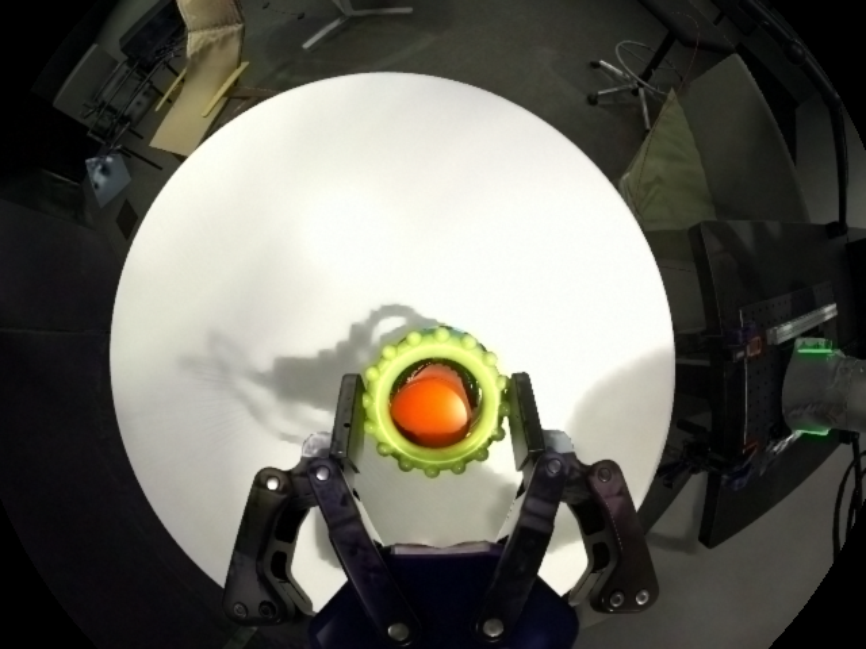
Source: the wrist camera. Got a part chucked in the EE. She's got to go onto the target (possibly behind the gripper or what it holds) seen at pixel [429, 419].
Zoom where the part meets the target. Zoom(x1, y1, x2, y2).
zoom(310, 260, 550, 500)
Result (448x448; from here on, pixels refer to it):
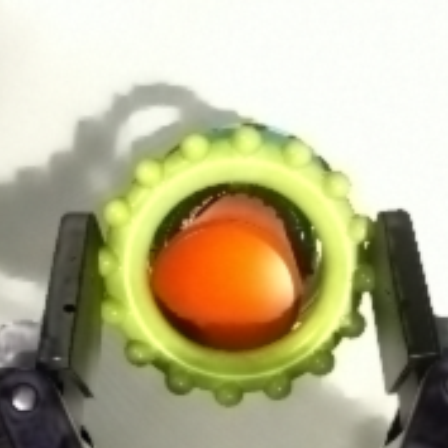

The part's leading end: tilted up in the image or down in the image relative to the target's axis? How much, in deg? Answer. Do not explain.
Down, 1 degree

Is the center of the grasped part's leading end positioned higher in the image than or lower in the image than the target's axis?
Higher

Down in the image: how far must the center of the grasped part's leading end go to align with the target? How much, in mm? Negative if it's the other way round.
+9.5

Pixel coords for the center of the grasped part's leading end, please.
(234, 264)

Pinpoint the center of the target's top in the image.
(223, 297)

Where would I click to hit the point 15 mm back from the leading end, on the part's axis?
(237, 276)

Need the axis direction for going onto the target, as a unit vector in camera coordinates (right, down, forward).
[0.06, 0.05, 1.00]

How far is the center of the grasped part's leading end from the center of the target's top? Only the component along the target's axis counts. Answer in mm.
Hard to tell from nearly end-on: probably 0 to 11 mm. A side view would help.

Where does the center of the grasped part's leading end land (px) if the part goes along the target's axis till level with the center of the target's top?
(235, 261)
